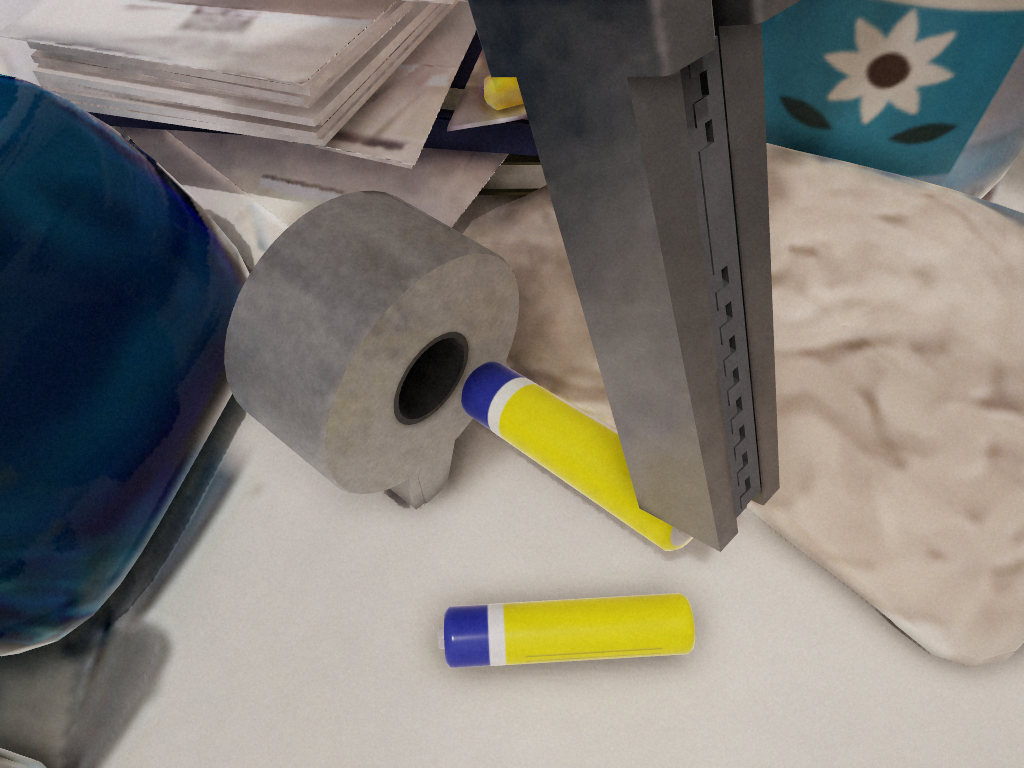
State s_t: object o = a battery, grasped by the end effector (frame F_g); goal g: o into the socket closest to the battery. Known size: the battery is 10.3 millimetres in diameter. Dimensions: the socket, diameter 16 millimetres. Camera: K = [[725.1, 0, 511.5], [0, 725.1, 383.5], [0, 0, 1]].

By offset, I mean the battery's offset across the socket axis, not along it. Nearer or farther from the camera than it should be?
farther
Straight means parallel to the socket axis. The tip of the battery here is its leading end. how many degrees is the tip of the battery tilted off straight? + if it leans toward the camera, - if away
-16°
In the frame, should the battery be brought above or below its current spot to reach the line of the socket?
Below
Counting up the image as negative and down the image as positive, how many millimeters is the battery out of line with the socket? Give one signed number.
-3.6 mm
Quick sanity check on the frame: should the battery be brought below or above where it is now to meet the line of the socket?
Below
